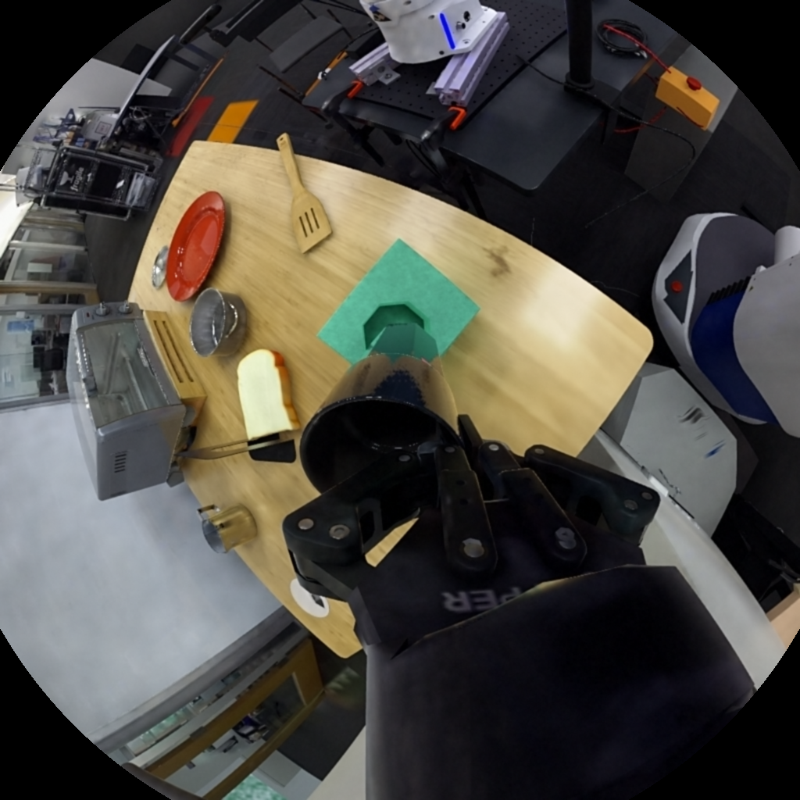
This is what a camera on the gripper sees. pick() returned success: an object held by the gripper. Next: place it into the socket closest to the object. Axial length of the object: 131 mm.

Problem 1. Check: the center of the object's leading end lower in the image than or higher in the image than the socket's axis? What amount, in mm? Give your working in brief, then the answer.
Leading end at (404, 353), socket at (397, 335)
Gap along the axis ≈ 27.4 mm
Pushed straight in, it lands at (401, 350)
Its miss has a component of 15.0 px toward the bottom of the picture
Scale that way ≈ 1.13 px/mm
Offset = 15.0 / 1.13 = 13.3 mm
Final answer: Lower, 13.3 mm

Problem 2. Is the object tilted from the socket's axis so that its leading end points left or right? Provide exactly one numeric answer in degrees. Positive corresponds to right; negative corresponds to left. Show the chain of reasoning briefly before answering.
Leading end at (404, 353)
50 mm back along its center line: (398, 383)
If it were straight, that would be at (411, 360)
The difference has a component of 12.2 px left
At about 1.54 px/mm, that's 12.2 / 1.54 = 7.9 mm
Its back end leans asin(7.9 / 50) = 9° that way, so its leading end points right
Final answer: 9

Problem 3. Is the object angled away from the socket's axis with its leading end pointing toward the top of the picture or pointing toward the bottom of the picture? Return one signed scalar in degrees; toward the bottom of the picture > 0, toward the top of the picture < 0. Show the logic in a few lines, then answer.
Leading end at (404, 353)
50 mm back along its center line: (398, 383)
If it were straight, that would be at (411, 360)
The difference has a component of 24.2 px toward the bottom of the picture
At about 1.53 px/mm, that's 24.2 / 1.53 = 15.8 mm
Its back end leans asin(15.8 / 50) = 18° that way, so its leading end points toward the top of the picture
Final answer: -18
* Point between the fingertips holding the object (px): (451, 430)
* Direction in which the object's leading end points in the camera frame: [0.09, -0.52, 0.85]
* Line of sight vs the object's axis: 24°
